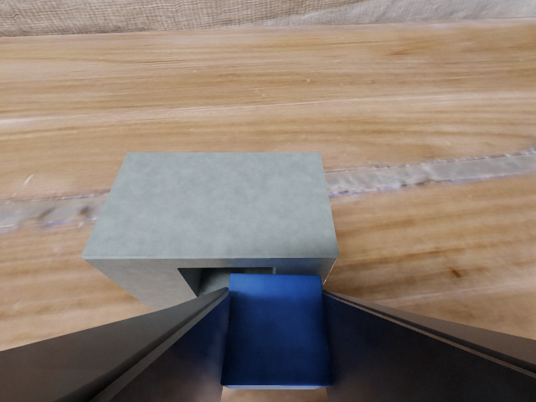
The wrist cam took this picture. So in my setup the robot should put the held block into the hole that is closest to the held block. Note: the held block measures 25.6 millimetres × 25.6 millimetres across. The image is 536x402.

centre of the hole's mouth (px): (231, 284)
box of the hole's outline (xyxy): [176, 267, 276, 297]
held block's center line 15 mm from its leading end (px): (273, 341)
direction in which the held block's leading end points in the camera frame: [0.00, -0.79, 0.61]
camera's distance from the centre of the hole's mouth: 8.7 cm
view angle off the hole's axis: 71°
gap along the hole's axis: 0.9 mm
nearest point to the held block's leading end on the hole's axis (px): (231, 287)
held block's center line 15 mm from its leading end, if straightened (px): (274, 341)
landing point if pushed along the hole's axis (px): (273, 286)
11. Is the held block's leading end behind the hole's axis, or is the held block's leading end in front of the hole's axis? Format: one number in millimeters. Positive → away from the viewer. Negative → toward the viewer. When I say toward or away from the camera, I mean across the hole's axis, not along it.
+1.3
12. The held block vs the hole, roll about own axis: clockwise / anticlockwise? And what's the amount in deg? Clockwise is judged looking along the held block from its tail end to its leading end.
2° clockwise
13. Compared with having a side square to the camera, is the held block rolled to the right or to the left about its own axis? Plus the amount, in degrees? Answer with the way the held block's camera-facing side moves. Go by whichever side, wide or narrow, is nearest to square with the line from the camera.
4° right
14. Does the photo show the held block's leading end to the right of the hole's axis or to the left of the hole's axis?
right
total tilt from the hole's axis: 1°
